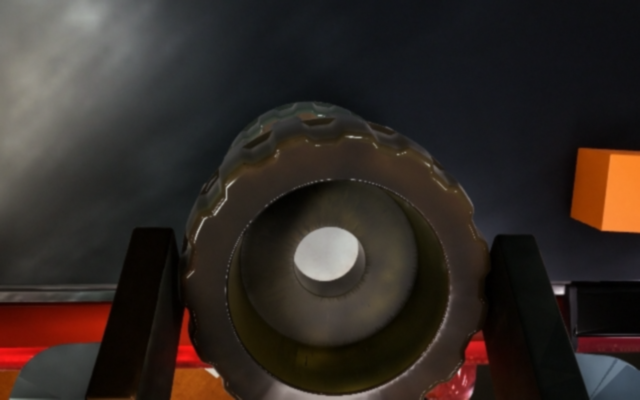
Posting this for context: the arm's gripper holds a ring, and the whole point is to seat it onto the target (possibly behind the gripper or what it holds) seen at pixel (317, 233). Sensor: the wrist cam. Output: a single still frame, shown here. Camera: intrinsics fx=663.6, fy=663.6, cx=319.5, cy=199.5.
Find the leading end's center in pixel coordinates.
[324, 247]
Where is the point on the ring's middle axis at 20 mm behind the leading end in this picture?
[333, 272]
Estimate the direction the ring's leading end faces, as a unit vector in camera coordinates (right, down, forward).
[-0.07, -0.17, 0.98]
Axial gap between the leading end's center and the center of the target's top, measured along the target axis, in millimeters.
Unclear from nearly end-on: probably 0 to 17 mm. A look from the side would settle it.
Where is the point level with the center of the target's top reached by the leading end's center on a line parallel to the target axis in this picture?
[322, 239]
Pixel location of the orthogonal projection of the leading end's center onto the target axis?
[320, 240]
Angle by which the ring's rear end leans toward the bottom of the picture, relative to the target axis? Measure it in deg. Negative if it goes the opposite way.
0
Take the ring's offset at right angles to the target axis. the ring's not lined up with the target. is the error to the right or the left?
to the right
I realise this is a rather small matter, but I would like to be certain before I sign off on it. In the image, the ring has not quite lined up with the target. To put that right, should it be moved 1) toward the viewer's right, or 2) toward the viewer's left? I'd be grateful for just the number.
2
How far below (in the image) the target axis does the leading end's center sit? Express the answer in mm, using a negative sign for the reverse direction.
+1.7
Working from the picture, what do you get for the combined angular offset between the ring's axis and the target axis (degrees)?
0
